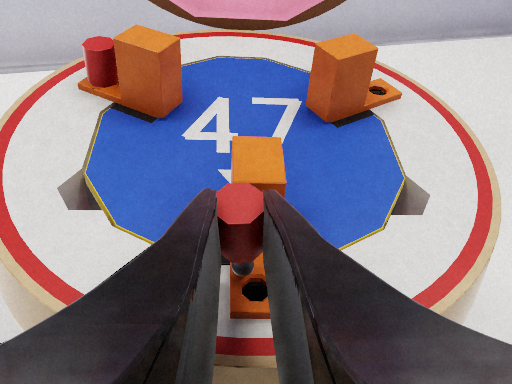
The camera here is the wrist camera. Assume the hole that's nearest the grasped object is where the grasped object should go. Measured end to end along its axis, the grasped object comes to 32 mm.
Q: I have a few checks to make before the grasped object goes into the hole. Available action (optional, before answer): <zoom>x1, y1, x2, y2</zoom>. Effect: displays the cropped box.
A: <zoom>130, 160, 310, 340</zoom>
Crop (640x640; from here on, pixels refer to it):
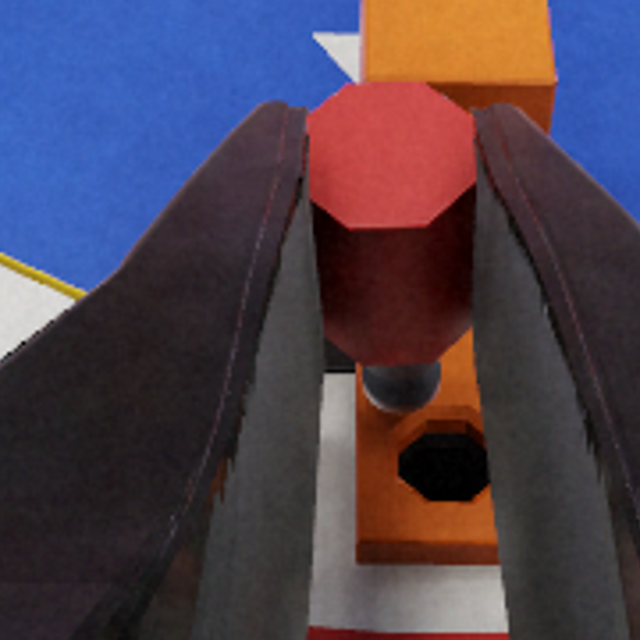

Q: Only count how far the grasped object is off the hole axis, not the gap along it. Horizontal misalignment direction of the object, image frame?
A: left

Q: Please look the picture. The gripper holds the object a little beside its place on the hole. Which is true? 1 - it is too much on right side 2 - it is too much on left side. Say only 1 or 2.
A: 2

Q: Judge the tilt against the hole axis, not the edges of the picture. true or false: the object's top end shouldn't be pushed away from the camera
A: false

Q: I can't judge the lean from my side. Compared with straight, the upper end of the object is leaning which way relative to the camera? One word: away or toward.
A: toward

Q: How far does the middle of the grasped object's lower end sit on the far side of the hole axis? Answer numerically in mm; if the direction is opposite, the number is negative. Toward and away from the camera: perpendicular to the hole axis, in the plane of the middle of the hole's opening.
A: 3.6

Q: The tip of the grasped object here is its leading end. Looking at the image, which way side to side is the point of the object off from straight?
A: Right

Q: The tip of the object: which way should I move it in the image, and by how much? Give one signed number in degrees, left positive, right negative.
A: 4°
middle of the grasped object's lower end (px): x=403, y=402
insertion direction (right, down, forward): [-0.07, 0.74, 0.67]
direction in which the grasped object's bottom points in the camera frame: [0.02, 0.63, 0.77]
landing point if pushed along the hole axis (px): x=402, y=412
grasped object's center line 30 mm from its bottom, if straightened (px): x=426, y=116
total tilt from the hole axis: 10°
